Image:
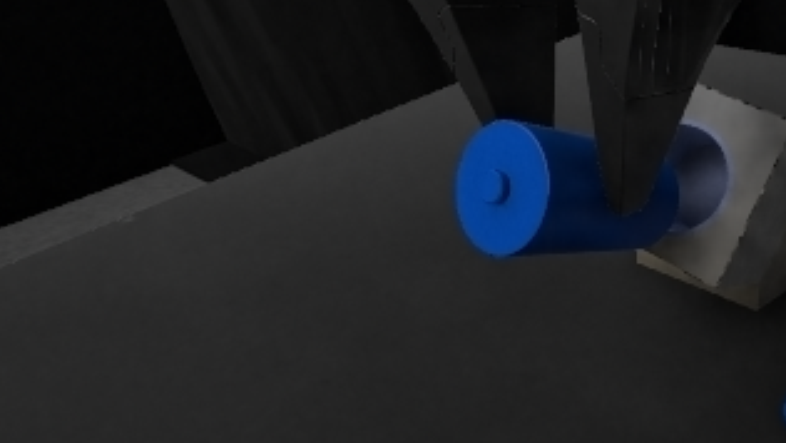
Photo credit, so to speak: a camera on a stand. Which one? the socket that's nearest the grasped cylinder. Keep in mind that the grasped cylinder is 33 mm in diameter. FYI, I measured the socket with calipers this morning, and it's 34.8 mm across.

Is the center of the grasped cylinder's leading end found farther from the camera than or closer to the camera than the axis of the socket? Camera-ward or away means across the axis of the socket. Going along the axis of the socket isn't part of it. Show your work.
Leading end at x=636, y=197, socket at x=676, y=177
Gap along the axis ≈ 8.2 mm
Pushed straight in, it lands at x=646, y=199
Its miss has a component of 23.1 px farther from the camera
Scale that way ≈ 2.77 px/mm
Offset = 23.1 / 2.77 = 8.3 mm
So: Farther
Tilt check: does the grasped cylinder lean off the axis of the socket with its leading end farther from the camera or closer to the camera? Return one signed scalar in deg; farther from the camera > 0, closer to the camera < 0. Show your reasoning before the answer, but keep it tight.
Leading end at x=636, y=197
50 mm back along its center line: x=523, y=189
If it were straight, that would be at x=549, y=179
The difference has a component of 24.3 px farther from the camera
At about 3.32 px/mm, that's 24.3 / 3.32 = 7.3 mm
Its back end leans asin(7.3 / 50) = 8° that way, so its leading end points closer to the camera
So: -8
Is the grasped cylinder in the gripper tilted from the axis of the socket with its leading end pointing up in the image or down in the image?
Up
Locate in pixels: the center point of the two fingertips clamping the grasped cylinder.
x=572, y=197
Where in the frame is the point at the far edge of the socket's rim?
x=629, y=166
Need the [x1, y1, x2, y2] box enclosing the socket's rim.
[628, 124, 728, 231]
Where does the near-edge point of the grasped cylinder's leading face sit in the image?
x=679, y=210
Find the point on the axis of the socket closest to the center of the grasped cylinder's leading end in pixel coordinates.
x=666, y=174
